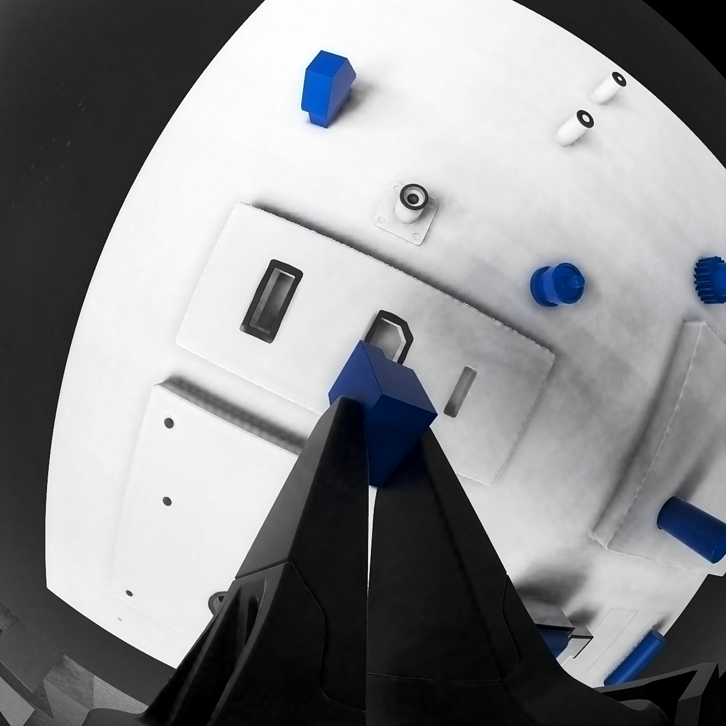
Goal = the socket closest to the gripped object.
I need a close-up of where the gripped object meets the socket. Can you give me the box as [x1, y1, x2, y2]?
[260, 290, 450, 480]
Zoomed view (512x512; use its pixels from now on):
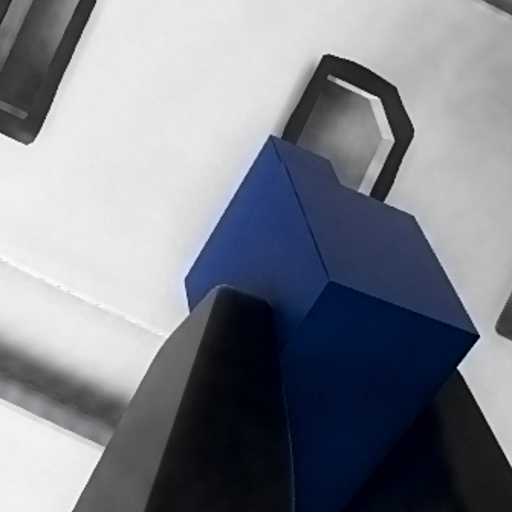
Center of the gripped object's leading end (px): [264, 225]

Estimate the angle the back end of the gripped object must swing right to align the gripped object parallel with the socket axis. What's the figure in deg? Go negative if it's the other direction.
-9

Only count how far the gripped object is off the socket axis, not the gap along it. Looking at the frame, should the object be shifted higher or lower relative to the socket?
Higher

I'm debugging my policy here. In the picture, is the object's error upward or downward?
Downward

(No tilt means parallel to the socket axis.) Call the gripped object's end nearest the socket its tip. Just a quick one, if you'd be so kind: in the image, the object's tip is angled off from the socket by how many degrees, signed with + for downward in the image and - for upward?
-25°

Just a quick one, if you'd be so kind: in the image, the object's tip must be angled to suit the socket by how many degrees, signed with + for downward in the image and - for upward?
+25°
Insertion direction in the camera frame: [-0.03, -0.09, 1.00]
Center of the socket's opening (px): [334, 167]
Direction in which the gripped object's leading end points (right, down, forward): [-0.18, -0.50, 0.85]
